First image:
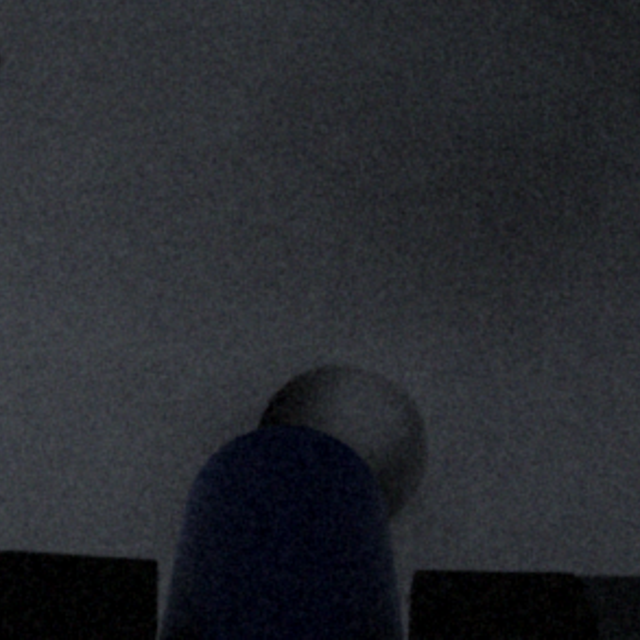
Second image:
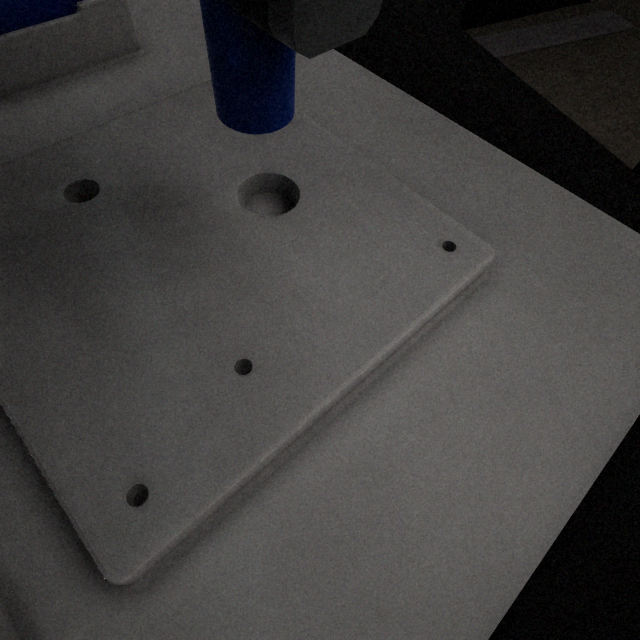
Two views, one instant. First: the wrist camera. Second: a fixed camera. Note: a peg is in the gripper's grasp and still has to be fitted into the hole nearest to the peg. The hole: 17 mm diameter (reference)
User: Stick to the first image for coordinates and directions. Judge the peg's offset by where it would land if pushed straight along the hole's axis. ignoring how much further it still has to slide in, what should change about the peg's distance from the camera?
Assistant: make it farther
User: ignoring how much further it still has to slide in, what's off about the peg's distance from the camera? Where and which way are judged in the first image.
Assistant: it's too close
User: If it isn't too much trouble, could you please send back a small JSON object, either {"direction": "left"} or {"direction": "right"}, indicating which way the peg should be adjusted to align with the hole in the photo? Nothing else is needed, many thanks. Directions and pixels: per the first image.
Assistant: {"direction": "right"}
